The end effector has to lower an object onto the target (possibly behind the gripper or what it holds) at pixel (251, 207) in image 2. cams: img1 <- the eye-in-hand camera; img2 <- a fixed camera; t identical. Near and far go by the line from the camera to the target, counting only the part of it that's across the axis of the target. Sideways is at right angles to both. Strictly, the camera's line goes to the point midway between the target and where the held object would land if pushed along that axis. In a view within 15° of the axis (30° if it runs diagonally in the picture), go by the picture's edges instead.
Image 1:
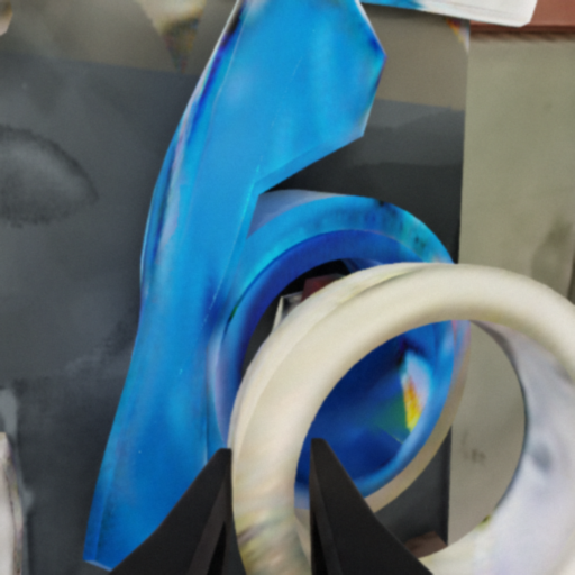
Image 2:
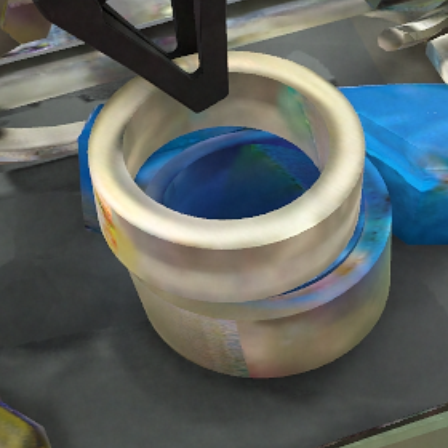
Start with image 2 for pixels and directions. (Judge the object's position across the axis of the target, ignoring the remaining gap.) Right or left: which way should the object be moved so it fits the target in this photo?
right
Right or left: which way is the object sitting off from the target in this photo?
left
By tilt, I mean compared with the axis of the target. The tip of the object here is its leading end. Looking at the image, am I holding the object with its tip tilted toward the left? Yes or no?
Yes
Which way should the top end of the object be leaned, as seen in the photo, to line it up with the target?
Left
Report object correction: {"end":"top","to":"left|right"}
{"end":"top","to":"left"}
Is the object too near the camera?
Yes
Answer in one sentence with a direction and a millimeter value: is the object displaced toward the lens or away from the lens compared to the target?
It is displaced 11.1 mm toward the lens.
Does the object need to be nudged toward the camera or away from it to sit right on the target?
Away from it
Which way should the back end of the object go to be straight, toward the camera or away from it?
Toward the camera, by 6°.
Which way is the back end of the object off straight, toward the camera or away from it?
Away from the camera, by 6°.
